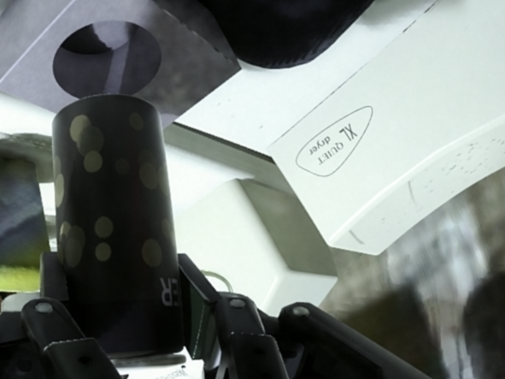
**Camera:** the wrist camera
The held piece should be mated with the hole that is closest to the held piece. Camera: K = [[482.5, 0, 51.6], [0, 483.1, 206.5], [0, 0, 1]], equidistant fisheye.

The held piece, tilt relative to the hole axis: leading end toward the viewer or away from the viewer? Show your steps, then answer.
If it were straight, the held piece would be seen about 50° from end-on
It's seen about 64° from end-on
Its rear end leans 64 - 50 = 14° away from the viewer, so its leading end points toward the viewer
So: Toward
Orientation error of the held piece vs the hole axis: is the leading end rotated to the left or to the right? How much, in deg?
Right, 6°
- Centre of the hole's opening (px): (107, 64)
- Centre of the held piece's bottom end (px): (105, 117)
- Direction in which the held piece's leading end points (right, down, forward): [-0.06, -0.96, 0.28]
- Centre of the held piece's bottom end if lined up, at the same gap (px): (121, 114)
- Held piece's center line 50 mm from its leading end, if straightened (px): (132, 236)
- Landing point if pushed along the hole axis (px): (92, 67)
